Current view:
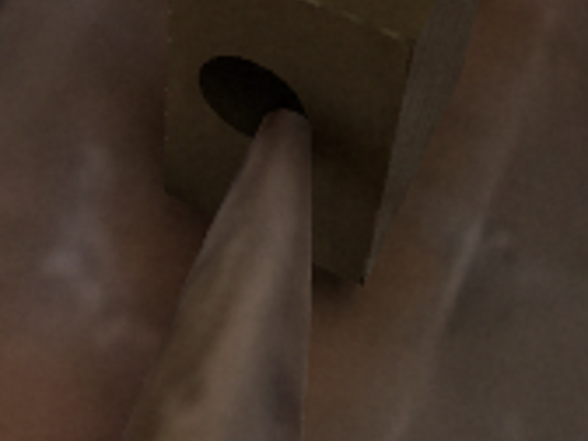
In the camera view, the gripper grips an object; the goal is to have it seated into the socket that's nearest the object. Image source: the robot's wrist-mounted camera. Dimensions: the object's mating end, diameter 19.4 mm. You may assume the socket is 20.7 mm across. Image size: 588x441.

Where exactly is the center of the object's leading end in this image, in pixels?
x=288, y=119
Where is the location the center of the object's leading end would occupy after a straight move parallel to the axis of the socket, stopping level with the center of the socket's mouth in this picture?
x=289, y=118
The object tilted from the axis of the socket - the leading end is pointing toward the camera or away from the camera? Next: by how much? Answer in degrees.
11.9° away
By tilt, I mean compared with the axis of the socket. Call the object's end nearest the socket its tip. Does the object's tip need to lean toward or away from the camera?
It needs to lean toward the camera.
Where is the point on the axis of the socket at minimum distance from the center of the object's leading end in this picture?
x=250, y=102
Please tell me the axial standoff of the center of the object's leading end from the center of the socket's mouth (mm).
0.4
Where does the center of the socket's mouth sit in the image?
x=251, y=100
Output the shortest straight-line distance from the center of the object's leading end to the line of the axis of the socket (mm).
7.2
